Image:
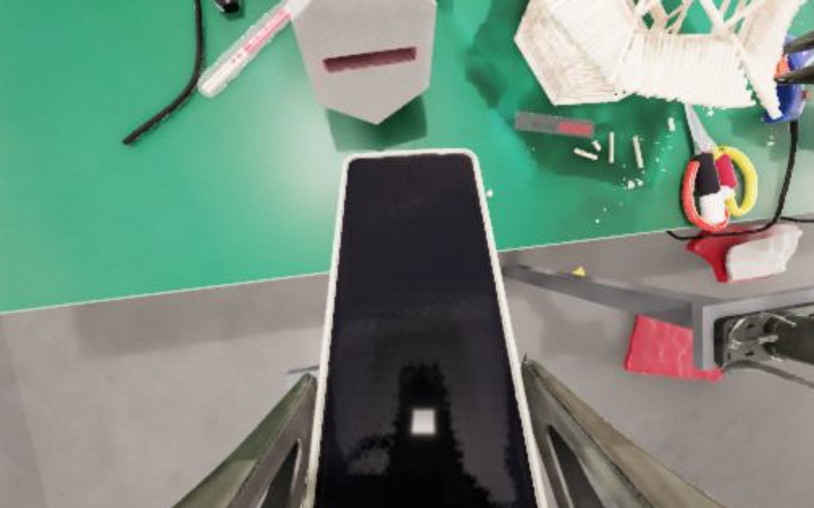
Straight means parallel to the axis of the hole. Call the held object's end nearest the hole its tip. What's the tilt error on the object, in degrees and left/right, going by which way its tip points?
12.3° right

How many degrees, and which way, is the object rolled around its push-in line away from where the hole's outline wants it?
2.9° counterclockwise.

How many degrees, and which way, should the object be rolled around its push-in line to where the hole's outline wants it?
2.9° clockwise.

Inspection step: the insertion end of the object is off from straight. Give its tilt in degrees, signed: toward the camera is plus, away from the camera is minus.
-5.6°

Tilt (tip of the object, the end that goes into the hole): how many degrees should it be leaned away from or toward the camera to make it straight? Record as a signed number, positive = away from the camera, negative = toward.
-5.6°

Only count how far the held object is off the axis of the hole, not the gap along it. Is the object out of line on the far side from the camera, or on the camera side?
On the camera side, 13.2 mm.

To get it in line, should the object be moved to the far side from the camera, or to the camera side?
To the far side from the camera, 13.2 mm.

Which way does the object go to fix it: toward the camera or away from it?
Away from the camera, 13.2 mm.
